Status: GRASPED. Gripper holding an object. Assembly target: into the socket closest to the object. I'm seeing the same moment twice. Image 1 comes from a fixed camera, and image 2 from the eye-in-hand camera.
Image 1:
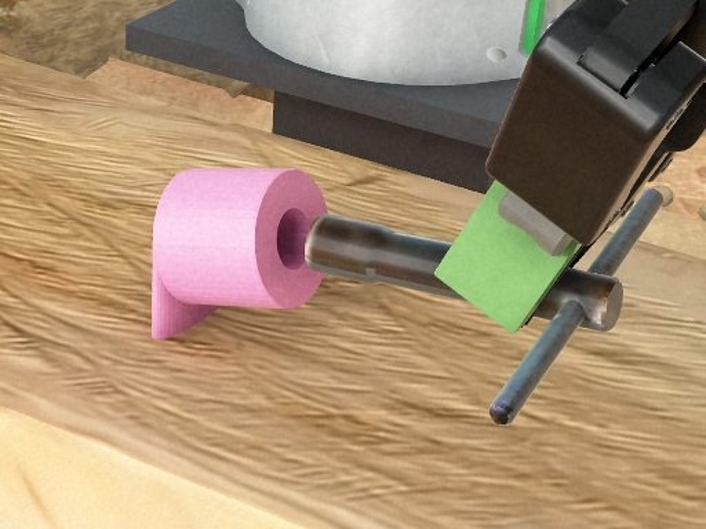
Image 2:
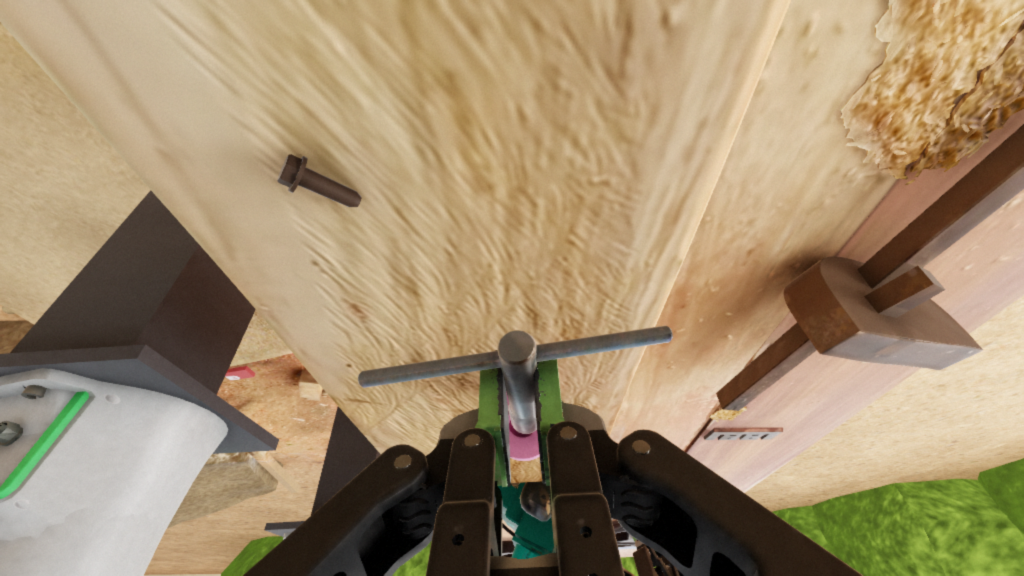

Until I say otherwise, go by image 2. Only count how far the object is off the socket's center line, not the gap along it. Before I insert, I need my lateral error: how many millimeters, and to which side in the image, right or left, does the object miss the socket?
1.8 mm, right
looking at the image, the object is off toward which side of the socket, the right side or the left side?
the right side
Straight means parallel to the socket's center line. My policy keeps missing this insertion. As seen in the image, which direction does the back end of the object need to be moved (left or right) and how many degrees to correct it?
Right, 1.8 degrees
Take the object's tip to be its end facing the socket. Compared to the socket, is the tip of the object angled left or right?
Right.
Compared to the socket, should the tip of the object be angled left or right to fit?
Left.
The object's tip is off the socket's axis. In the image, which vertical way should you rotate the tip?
Up
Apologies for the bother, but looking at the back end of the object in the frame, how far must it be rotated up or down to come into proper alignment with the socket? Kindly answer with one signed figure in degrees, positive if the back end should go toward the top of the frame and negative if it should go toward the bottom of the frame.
-10.5°
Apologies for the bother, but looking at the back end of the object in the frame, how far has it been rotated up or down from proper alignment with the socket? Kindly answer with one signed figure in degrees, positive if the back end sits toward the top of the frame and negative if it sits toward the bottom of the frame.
+10.5°
